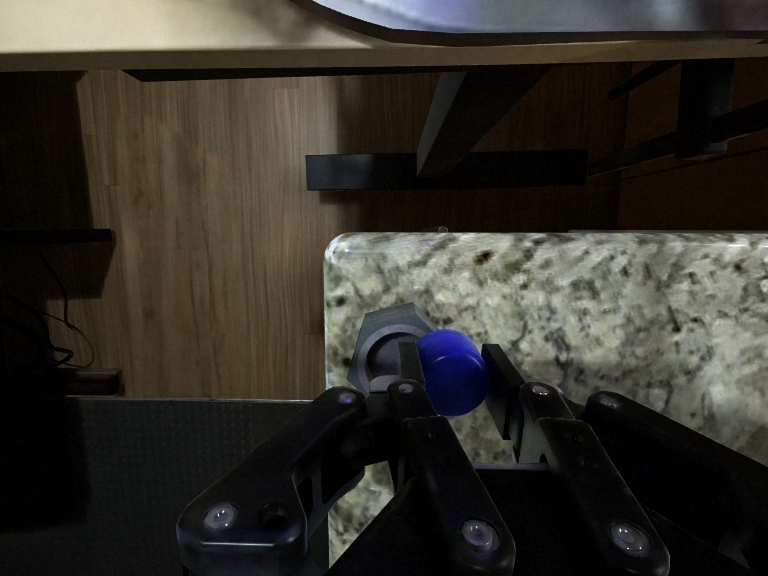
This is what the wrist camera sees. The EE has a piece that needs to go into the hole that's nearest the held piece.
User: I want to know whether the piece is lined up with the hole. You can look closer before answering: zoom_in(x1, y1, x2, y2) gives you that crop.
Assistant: zoom_in(320, 240, 580, 500)
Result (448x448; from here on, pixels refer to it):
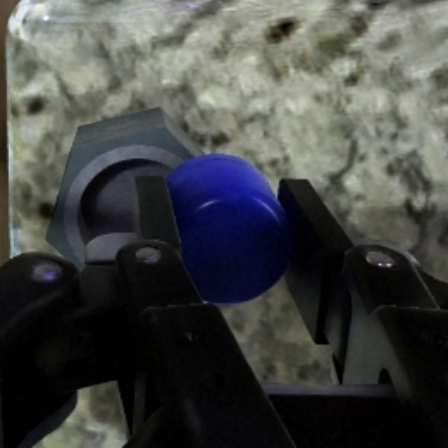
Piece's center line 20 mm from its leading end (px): (228, 247)
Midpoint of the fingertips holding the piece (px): (216, 211)
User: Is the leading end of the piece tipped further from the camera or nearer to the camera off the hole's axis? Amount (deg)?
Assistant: Nearer, 7°
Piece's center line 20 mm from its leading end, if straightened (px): (225, 238)
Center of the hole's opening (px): (138, 218)
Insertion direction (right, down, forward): [0.02, -0.15, 0.99]
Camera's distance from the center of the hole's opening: 18.0 cm
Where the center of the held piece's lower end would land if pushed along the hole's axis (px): (212, 204)
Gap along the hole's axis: 4 mm
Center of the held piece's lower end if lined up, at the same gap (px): (138, 223)
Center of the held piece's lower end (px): (213, 209)
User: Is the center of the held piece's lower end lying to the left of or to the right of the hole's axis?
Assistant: Right
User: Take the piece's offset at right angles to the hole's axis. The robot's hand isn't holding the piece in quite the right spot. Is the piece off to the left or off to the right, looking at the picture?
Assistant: It's off to the right.
